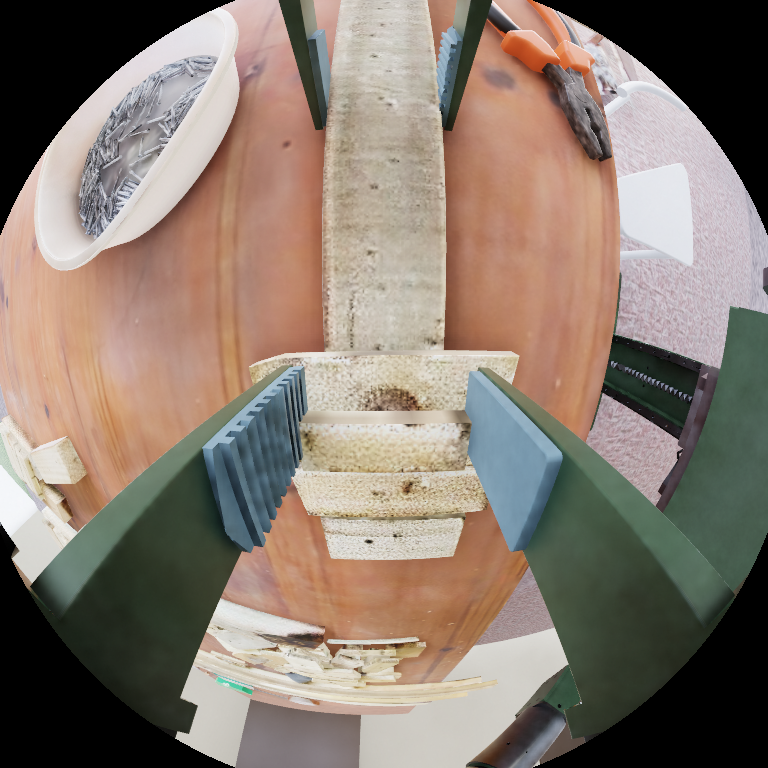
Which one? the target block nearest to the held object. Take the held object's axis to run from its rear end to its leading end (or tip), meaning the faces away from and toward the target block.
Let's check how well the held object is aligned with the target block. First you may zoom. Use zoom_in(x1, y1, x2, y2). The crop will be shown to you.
zoom_in(150, 190, 590, 630)
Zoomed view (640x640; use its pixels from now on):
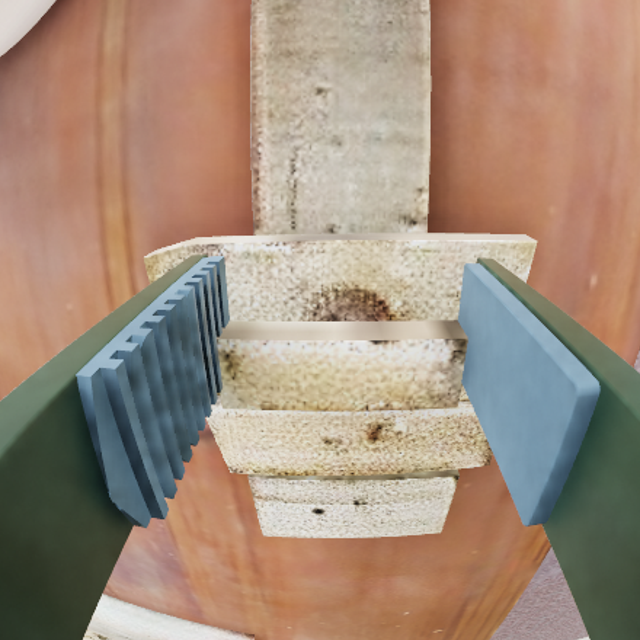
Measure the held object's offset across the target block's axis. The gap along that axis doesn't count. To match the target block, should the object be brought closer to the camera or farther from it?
Farther
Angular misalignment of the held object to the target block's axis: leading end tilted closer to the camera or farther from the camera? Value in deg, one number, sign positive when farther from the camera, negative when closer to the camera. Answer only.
-1
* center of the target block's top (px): (340, 331)
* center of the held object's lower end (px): (340, 355)
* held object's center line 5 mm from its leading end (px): (340, 368)
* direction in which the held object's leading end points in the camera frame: [0.00, -0.33, 0.94]
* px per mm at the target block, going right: 3.7
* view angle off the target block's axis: 25°
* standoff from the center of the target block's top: 23.0 mm
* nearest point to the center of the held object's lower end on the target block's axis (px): (340, 376)
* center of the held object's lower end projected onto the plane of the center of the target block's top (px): (340, 314)
